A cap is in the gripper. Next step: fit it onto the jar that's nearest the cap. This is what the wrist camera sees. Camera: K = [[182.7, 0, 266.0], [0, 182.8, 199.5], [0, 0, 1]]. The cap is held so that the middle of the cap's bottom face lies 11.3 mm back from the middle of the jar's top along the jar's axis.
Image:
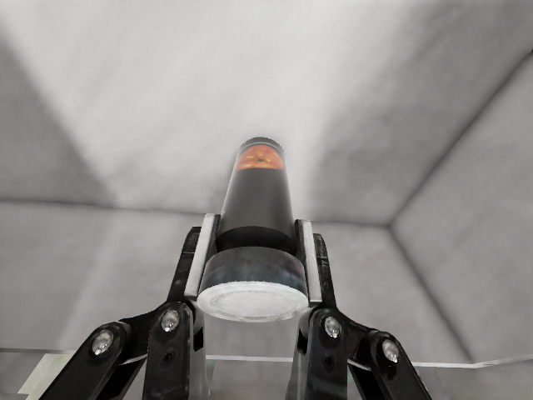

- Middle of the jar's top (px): [255, 253]
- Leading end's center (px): [255, 273]
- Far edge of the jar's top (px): [253, 273]
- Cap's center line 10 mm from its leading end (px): [253, 299]
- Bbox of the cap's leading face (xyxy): [205, 246, 303, 291]
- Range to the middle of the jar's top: 9.1 cm
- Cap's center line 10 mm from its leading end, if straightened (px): [253, 299]

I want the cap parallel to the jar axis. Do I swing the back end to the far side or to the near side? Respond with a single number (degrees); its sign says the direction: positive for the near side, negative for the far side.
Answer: 1

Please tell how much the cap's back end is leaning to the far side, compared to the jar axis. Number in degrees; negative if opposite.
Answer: 1

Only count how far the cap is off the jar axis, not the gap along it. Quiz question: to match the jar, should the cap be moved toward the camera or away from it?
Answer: Away from it

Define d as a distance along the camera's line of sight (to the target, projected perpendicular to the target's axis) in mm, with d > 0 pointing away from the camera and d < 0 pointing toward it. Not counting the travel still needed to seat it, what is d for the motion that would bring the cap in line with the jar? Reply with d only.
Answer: 3.4
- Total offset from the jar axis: 3.4 mm
